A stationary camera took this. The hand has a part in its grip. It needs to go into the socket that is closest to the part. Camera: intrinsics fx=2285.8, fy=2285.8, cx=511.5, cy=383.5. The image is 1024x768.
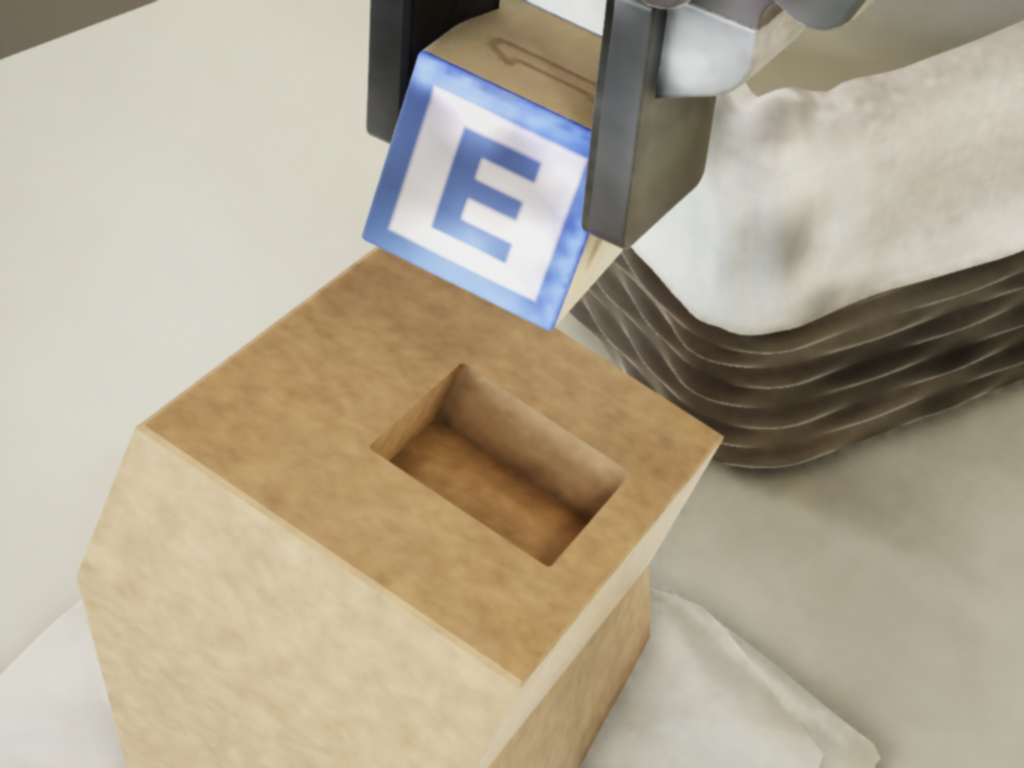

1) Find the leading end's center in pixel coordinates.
(494, 246)
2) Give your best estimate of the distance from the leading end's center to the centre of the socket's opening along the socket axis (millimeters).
29
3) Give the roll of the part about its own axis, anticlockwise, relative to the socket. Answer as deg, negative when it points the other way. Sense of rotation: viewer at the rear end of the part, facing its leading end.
+3
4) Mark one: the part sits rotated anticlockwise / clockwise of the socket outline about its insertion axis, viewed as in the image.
anticlockwise
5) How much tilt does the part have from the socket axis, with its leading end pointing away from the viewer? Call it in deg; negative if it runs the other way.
-1
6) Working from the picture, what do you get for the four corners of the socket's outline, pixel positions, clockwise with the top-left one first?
(367, 447), (462, 362), (631, 472), (549, 568)
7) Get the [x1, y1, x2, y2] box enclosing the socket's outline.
[367, 362, 631, 568]
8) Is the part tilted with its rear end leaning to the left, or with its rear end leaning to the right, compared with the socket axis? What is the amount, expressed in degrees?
6° left
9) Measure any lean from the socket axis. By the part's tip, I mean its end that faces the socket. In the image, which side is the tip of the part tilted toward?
Right
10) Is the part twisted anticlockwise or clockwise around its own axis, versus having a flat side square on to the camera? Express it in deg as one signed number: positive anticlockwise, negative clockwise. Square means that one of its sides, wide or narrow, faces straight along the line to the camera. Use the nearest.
-13
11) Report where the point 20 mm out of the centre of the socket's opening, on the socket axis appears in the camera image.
(556, 359)
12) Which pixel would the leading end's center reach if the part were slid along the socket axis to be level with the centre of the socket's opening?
(421, 397)
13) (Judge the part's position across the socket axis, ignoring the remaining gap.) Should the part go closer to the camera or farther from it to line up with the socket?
Closer
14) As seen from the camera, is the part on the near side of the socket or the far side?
far
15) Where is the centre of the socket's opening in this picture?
(503, 460)
